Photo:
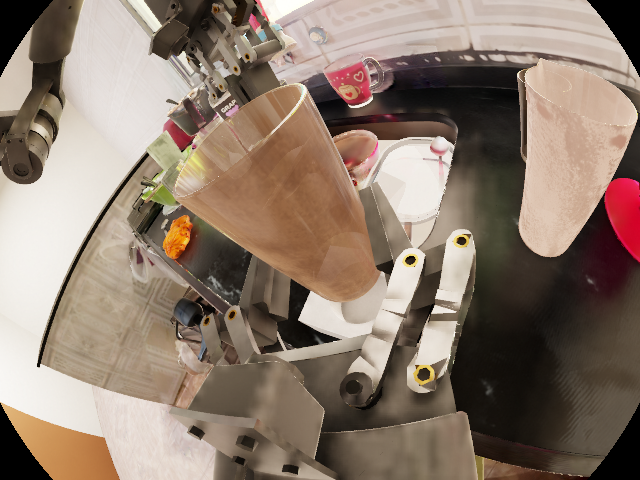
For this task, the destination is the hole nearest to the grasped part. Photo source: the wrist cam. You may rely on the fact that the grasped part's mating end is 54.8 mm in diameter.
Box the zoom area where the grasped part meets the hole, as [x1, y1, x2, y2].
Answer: [160, 100, 470, 410]
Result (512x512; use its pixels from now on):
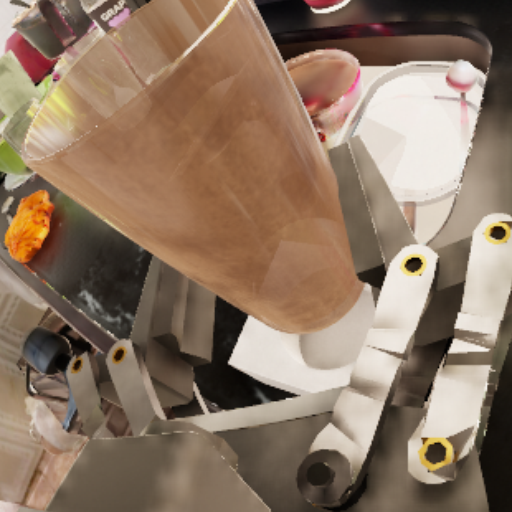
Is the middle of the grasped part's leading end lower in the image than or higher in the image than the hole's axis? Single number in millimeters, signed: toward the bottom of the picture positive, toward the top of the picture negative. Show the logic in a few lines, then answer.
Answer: Bottom at (308, 276), hole at (330, 315)
Gap along the axis ≈ 46.1 mm
Pushed straight in, it lands at (341, 318)
Its miss has a component of 4.6 px toward the bottom of the picture
Scale that way ≈ 1.81 px/mm
Offset = 4.6 / 1.81 = 2.5 mm
So: 2.5
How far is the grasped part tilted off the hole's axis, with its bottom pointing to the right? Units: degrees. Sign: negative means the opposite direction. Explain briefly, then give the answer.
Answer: Bottom at (308, 276)
50 mm back along its center line: (247, 205)
If it were straight, that would be at (249, 203)
The difference has a component of 2.0 px to the left
At about 2.95 px/mm, that's 2.0 / 2.95 = 0.7 mm
Its top leans asin(0.7 / 50) = 1° that way, so its bottom points to the right
So: 1
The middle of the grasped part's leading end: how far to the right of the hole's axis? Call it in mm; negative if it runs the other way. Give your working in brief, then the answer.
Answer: Bottom at (308, 276), hole at (330, 315)
Gap along the axis ≈ 46.1 mm
Pushed straight in, it lands at (341, 318)
Its miss has a component of 11.2 px to the right
Scale that way ≈ 1.94 px/mm
Offset = 11.2 / 1.94 = 5.8 mm
So: 5.8
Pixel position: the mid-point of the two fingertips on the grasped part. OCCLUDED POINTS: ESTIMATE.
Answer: (267, 192)
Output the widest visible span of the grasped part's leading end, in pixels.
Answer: 124
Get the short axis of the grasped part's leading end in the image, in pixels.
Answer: 101
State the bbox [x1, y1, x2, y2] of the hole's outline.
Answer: [279, 266, 385, 369]
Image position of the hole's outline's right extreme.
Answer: (384, 303)
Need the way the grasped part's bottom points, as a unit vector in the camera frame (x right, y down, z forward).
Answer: [0.46, 0.53, 0.72]
